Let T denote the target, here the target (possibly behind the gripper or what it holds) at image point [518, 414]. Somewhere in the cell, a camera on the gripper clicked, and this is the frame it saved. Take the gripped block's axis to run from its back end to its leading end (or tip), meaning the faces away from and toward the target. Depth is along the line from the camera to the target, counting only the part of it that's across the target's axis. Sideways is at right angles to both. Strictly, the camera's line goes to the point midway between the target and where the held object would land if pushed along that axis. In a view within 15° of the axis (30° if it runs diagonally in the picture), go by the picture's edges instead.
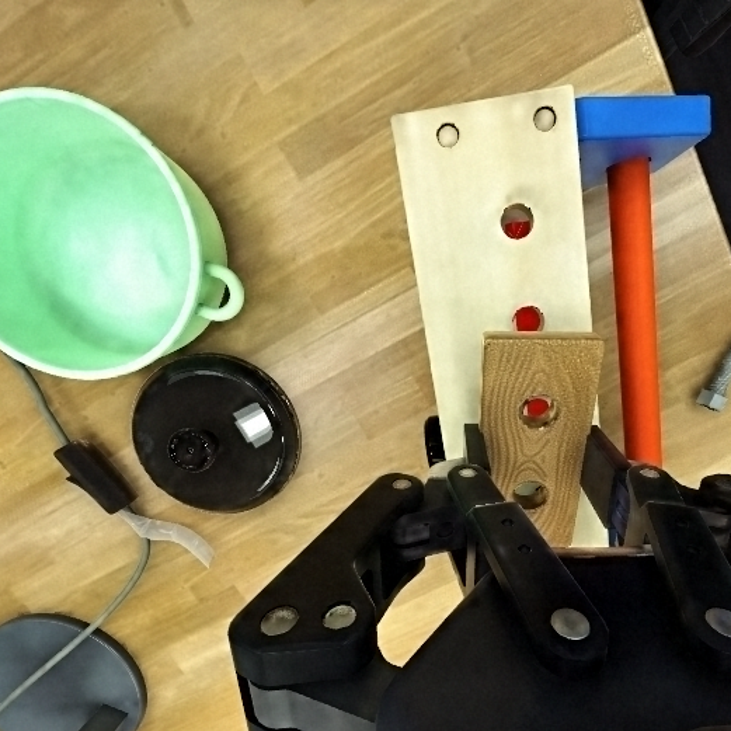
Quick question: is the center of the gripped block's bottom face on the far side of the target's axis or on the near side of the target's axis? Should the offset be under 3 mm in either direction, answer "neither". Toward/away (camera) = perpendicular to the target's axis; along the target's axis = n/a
far side

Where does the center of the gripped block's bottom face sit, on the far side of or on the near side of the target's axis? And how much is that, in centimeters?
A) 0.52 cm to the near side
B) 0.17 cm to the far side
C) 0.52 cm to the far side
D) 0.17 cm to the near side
C

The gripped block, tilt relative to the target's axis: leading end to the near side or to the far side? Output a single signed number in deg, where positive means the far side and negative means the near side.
-12

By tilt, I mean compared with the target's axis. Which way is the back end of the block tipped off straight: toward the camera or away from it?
The back end is tipped away from the camera.

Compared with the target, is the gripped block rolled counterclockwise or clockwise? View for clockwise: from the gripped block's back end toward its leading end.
clockwise

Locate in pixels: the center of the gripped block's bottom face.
(528, 442)

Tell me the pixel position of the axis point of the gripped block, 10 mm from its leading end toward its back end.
(533, 455)

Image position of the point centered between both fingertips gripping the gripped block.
(527, 446)

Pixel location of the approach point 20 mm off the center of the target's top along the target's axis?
(525, 426)

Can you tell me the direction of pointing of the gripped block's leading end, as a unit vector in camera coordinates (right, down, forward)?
[-0.01, -0.42, 0.91]

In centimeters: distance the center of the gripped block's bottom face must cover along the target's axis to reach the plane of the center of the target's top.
2.31 cm

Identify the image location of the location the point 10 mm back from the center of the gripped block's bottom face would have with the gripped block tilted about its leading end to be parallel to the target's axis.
(532, 450)

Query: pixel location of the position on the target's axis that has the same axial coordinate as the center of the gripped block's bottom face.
(526, 429)

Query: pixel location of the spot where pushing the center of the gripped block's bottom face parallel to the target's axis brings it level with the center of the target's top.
(520, 426)

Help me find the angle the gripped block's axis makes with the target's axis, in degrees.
12°
